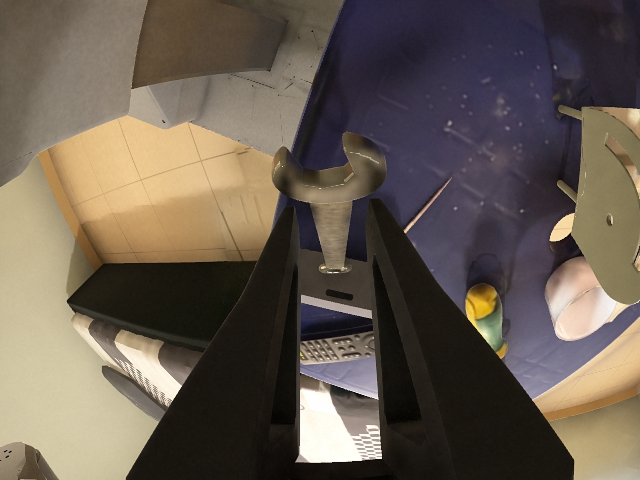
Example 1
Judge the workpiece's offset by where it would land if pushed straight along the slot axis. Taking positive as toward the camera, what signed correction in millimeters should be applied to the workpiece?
+4.8 mm

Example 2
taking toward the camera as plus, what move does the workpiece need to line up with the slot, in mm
+4.8 mm

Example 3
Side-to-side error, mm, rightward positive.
-2.0 mm

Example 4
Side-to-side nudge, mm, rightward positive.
2.0 mm

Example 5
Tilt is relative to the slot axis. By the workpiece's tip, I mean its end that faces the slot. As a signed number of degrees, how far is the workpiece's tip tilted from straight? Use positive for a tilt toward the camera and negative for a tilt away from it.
-14°

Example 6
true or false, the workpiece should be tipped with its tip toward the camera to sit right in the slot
true

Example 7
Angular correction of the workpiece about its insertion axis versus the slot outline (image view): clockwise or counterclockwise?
clockwise

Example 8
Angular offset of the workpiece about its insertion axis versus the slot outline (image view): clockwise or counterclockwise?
counterclockwise

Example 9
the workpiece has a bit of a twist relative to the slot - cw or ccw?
ccw
